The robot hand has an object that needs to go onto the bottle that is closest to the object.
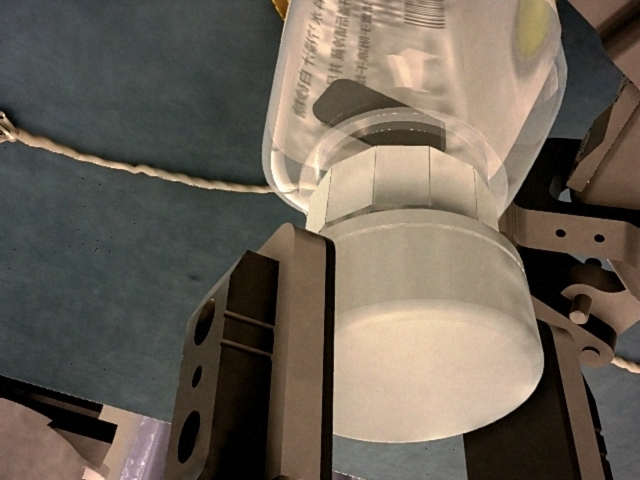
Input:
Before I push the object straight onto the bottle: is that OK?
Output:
No. Tilt the object's rear end 6° left and 4° towards the camera, pivoting on its leading end. Move the object 3.3 mm away from the camera. Then slide it straight on.
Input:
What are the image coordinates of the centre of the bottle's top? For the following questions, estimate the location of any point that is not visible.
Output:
(400, 274)
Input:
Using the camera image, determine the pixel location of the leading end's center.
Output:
(399, 290)
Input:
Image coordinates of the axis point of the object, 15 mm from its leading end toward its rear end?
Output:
(408, 369)
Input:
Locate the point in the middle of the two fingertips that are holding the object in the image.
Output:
(404, 332)
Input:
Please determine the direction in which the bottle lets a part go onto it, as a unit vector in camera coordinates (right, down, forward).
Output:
[0.10, -0.72, 0.68]
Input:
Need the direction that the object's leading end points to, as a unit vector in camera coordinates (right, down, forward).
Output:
[-0.02, -0.76, 0.65]
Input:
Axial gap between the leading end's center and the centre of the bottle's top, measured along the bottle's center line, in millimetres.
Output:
6.3 mm
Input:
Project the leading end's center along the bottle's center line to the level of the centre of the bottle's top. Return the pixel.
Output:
(400, 262)
